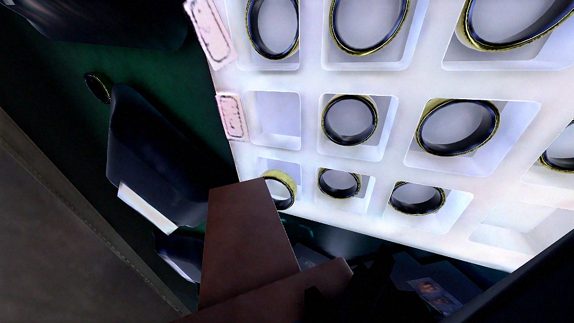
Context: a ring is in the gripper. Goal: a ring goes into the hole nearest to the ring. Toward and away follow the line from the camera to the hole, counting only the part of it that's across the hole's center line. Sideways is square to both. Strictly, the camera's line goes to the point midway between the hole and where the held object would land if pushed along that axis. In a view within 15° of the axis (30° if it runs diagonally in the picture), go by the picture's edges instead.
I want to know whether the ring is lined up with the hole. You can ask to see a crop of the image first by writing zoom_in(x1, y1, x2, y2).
zoom_in(240, 130, 340, 230)
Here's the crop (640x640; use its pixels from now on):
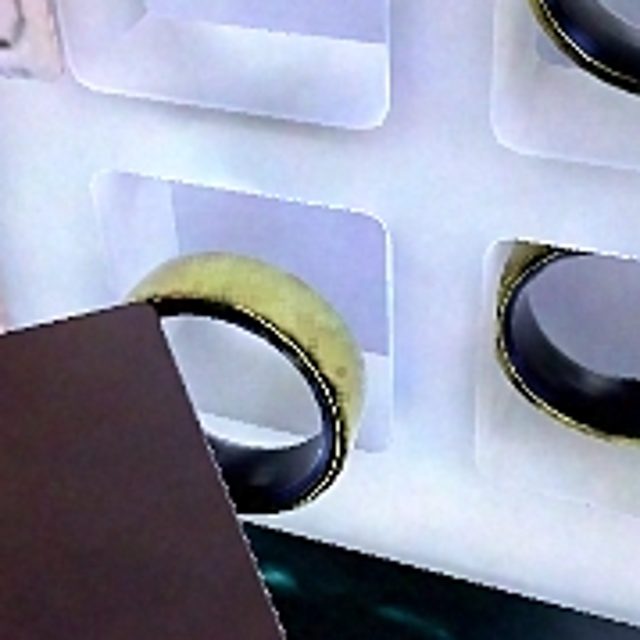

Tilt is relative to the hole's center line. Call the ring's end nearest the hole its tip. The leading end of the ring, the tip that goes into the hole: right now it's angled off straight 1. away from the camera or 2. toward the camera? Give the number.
1

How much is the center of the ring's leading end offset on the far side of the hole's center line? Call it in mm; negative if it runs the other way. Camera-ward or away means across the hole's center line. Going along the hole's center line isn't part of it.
1

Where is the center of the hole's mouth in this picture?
(244, 316)

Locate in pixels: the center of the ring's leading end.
(242, 361)

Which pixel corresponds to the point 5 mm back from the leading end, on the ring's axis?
(222, 396)

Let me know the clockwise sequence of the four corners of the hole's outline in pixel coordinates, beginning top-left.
(89, 167), (386, 218), (390, 454), (132, 393)

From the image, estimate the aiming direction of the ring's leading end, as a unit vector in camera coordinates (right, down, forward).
[0.30, -0.49, 0.82]

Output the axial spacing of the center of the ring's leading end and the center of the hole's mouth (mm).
4

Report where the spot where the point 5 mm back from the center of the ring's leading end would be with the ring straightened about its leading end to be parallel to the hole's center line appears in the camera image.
(219, 399)

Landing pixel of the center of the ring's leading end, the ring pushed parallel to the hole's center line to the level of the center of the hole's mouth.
(260, 330)

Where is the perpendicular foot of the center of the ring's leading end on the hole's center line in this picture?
(226, 346)

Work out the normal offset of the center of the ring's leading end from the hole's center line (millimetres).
2
